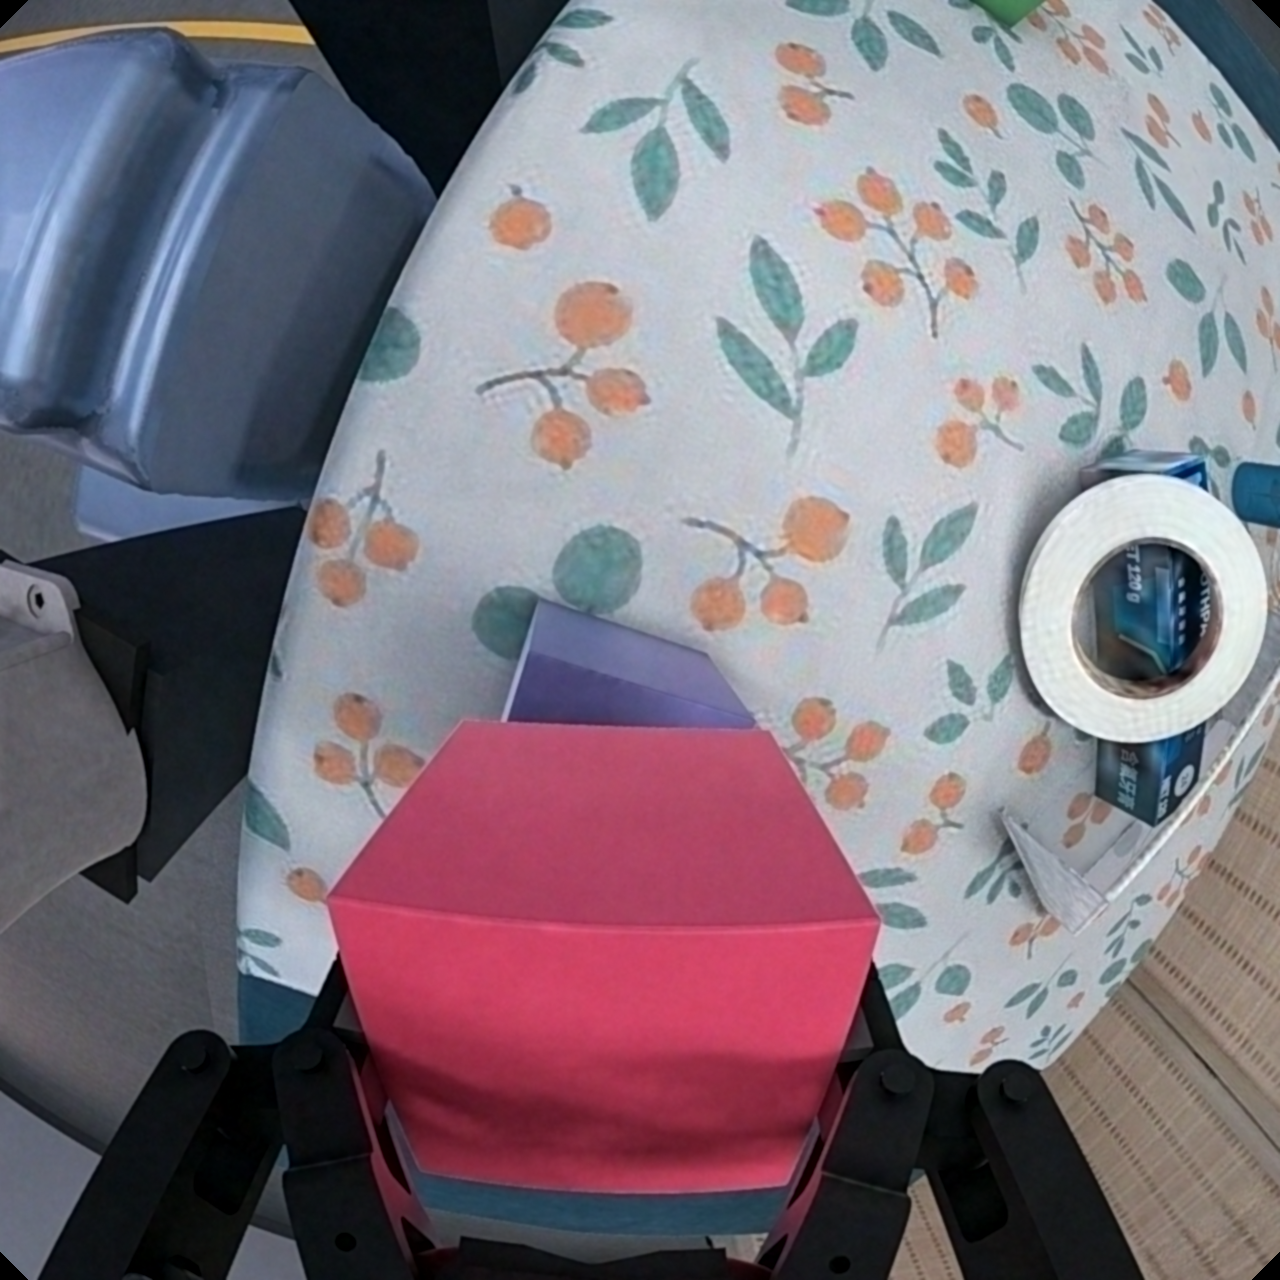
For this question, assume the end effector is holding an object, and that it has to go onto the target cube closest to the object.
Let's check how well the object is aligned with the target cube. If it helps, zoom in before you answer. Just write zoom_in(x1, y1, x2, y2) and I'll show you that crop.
zoom_in(250, 570, 940, 1260)
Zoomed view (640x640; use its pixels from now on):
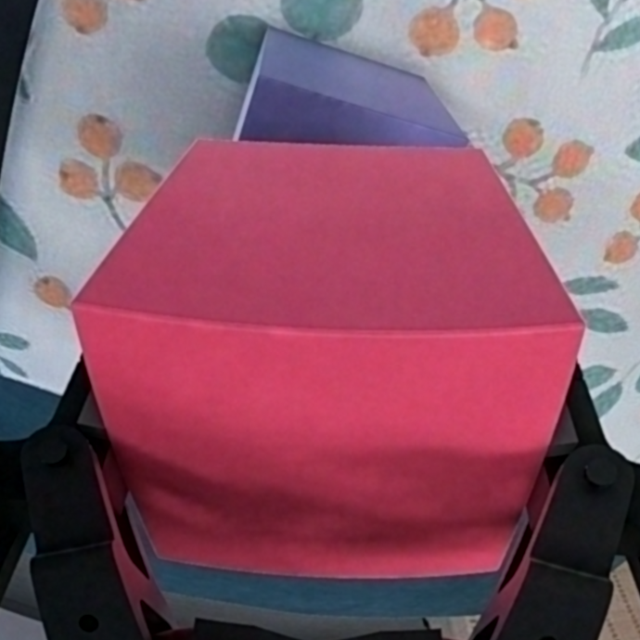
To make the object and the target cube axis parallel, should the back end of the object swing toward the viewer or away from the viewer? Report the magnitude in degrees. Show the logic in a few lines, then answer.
Leading end at [336, 269]
50 mm back along its center line: [328, 406]
If it were straight, that would be at [355, 417]
The difference has a component of 12.0 px toward the viewer
At about 3.16 px/mm, that's 12.0 / 3.16 = 3.8 mm
Its back end leans asin(3.8 / 50) = 4° that way, so its leading end points away from the viewer
So: Away, 4 degrees
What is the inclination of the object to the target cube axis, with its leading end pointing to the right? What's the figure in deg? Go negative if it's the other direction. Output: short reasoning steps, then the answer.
Leading end at [336, 269]
50 mm back along its center line: [328, 406]
If it were straight, that would be at [355, 417]
The difference has a component of 24.9 px to the left
At about 5.32 px/mm, that's 24.9 / 5.32 = 4.7 mm
Its back end leans asin(4.7 / 50) = 5° that way, so its leading end points to the right
So: 5
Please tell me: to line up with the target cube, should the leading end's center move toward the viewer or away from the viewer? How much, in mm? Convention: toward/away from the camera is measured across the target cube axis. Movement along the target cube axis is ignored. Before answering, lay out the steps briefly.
Leading end at [336, 269], target cube at [331, 205]
Gap along the axis ≈ 41.2 mm
Pushed straight on, it lands at [327, 194]
Its miss has a component of 10.8 px toward the viewer
Scale that way ≈ 2.65 px/mm
Offset = 10.8 / 2.65 = 4.1 mm
So: Away, 4.1 mm
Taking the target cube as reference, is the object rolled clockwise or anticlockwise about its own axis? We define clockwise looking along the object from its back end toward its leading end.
Anticlockwise
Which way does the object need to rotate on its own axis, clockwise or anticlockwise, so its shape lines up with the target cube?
Clockwise
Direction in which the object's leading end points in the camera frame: [-0.01, -0.21, 0.98]
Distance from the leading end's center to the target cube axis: 4.2 mm
